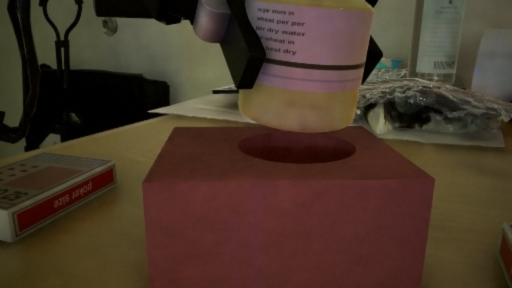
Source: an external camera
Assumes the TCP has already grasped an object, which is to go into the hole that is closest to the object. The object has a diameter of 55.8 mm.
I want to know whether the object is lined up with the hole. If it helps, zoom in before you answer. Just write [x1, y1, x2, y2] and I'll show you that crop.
[170, 0, 420, 250]
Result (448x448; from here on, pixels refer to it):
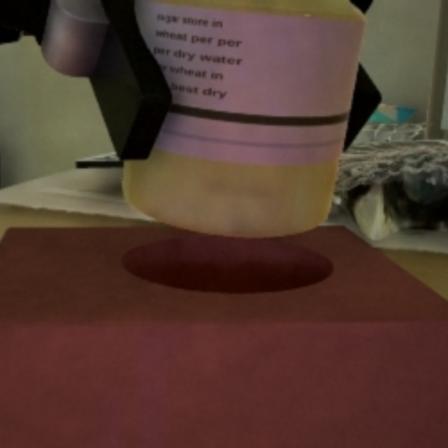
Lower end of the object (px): [223, 208]
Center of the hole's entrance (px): [226, 260]
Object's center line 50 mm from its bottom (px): [248, 12]
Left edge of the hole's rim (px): [121, 257]
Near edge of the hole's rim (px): [225, 293]
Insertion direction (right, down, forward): [-0.01, 0.96, 0.27]
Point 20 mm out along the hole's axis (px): [228, 189]
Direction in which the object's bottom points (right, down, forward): [-0.09, 0.93, 0.36]
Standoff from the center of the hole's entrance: 15 mm
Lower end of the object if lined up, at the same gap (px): [228, 206]
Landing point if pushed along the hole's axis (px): [221, 263]
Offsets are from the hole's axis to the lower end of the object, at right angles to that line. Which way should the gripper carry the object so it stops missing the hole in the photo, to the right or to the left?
It should carry it to the right.
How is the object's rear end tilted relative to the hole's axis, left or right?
Right
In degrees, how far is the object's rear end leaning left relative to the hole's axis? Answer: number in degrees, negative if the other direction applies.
-4.9
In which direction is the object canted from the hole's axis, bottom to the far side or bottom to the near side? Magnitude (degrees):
Far side, 5.0 degrees
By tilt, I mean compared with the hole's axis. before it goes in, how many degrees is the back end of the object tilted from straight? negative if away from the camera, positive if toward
+5.0°
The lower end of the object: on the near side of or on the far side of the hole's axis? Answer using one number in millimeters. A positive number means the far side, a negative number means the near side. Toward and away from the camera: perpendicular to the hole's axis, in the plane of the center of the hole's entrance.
-2
